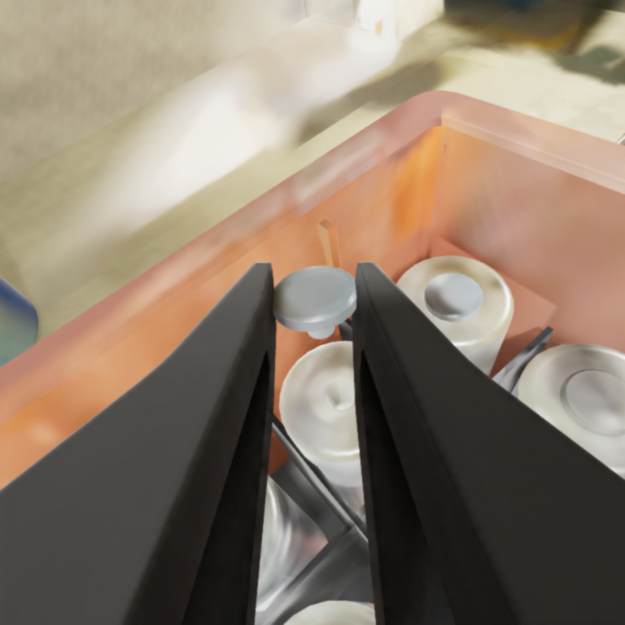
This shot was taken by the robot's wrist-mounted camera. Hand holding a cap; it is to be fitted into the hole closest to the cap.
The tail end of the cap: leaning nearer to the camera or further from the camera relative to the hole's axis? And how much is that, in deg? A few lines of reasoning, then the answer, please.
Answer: If it were straight, the cap would be seen about 34° from end-on
It's seen about 47° from end-on
Its tail end leans 47 - 34 = 13° further from the camera, so its leading end points nearer to the camera
=> Further, 13°
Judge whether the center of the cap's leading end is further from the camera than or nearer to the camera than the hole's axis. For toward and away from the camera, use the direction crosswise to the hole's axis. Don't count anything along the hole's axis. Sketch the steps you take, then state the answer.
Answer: Leading end at (321, 329), hole at (340, 394)
Gap along the axis ≈ 34.0 mm
Pushed straight in, it lands at (340, 400)
Its miss has a component of 6.3 px nearer to the camera
Scale that way ≈ 3.62 px/mm
Offset = 6.3 / 3.62 = 1.7 mm
=> Nearer
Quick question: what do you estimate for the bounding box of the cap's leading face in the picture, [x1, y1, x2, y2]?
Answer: [307, 319, 335, 339]
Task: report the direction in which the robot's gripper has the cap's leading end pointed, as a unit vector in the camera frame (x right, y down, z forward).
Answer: [0.16, 0.75, 0.65]
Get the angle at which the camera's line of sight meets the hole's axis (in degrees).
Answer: 25°
